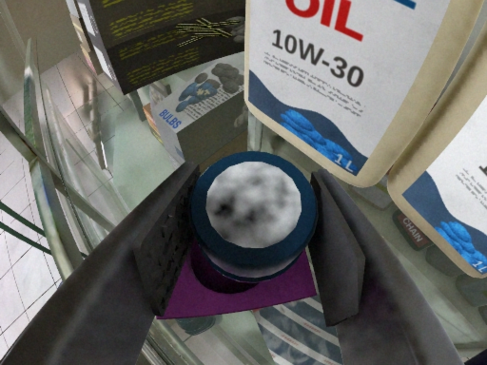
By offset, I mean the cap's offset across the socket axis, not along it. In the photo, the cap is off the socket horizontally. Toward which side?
The right side
